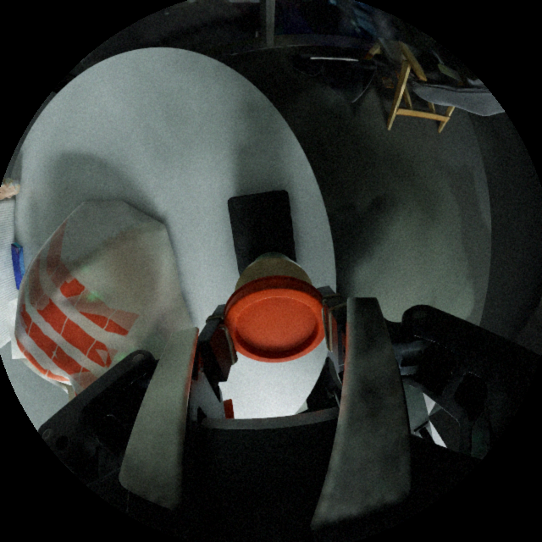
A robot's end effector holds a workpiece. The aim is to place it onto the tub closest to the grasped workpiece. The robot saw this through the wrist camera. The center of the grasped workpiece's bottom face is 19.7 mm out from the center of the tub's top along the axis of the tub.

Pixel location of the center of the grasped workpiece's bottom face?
[276, 321]
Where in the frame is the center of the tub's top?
[274, 298]
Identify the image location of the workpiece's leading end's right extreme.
[327, 316]
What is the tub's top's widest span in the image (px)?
80 px
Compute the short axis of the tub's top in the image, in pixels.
73 px
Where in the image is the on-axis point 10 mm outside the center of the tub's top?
[274, 305]
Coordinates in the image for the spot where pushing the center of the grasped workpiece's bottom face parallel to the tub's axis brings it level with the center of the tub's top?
[274, 304]
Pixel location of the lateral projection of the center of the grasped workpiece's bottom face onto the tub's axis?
[275, 314]
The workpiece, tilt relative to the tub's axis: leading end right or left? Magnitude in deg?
0°
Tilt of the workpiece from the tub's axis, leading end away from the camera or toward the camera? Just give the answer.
Toward
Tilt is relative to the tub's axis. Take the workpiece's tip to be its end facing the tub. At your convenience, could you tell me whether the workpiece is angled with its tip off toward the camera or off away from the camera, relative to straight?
Toward
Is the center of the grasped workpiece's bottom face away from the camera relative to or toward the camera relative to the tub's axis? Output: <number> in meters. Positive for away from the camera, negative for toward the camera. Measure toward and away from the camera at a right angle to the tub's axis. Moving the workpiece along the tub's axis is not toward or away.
0.004
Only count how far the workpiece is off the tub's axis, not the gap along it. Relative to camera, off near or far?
Far
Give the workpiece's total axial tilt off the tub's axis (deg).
12°
